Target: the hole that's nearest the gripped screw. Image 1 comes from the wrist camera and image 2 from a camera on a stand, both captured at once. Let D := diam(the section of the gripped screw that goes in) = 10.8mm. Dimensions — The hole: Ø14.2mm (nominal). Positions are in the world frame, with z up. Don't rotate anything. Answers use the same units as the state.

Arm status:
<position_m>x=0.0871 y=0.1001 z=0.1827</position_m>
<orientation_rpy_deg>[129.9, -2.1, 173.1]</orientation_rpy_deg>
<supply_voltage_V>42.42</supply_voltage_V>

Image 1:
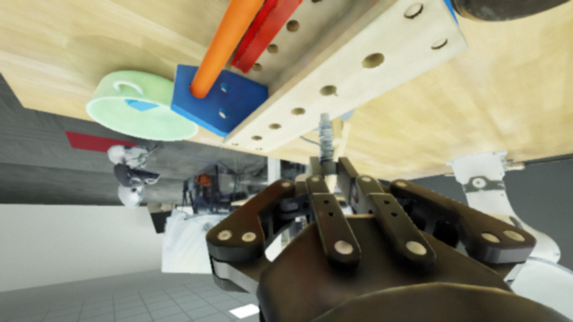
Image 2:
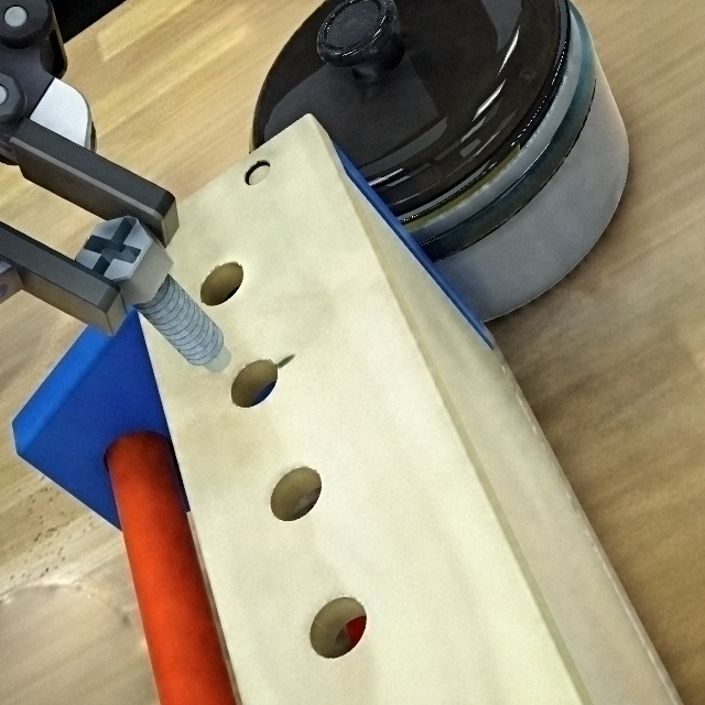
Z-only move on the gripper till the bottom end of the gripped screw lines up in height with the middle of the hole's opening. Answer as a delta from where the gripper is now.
x=0.0000 y=0.0000 z=-0.0185
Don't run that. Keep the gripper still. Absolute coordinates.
x=0.0871 y=0.1001 z=0.1827
